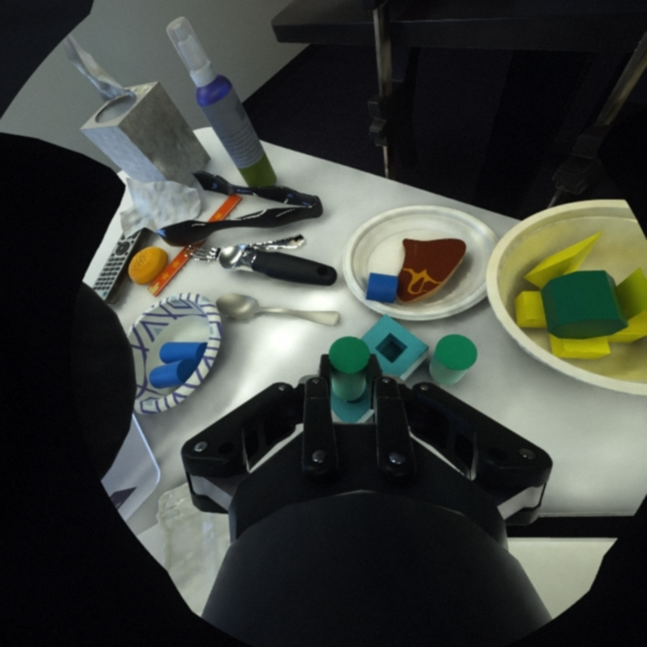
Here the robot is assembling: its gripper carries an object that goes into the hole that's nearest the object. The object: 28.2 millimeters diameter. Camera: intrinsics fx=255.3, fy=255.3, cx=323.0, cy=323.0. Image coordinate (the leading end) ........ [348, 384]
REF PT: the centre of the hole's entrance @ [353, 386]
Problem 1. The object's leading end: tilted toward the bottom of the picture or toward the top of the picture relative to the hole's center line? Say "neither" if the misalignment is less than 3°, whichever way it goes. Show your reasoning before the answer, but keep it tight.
Leading end at [348, 384]
50 mm back along its center line: [349, 359]
If it were straight, that would be at [334, 371]
The difference has a component of 11.7 px toward the top of the picture
At about 1.39 px/mm, that's 11.7 / 1.39 = 8.4 mm
Its rear end leans asin(8.4 / 50) = 10° that way, so its leading end points toward the bottom of the picture
So: Down
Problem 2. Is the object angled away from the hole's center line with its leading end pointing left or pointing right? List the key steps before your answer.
Leading end at [348, 384]
50 mm back along its center line: [349, 359]
If it were straight, that would be at [334, 371]
The difference has a component of 14.6 px right
At about 1.4 px/mm, that's 14.6 / 1.4 = 10.4 mm
Its rear end leans asin(10.4 / 50) = 12° that way, so its leading end points left
So: Left
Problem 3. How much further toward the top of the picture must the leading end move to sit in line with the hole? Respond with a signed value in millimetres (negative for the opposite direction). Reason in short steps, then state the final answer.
Leading end at [348, 384], hole at [353, 386]
Gap along the axis ≈ 6.8 mm
Pushed straight in, it lands at [349, 386]
Its miss has a component of 0.5 px toward the top of the picture
Scale that way ≈ 1.14 px/mm
Offset = 0.5 / 1.14 = 0.4 mm
So: -0.4
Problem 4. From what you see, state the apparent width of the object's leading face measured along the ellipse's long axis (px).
33
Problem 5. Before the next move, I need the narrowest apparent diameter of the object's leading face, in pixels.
31
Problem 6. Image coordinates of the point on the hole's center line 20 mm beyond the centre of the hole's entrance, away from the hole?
[348, 382]
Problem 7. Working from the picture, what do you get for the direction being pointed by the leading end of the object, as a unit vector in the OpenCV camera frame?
[0.07, 0.56, 0.83]
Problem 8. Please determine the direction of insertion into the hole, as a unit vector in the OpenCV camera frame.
[0.28, 0.40, 0.87]
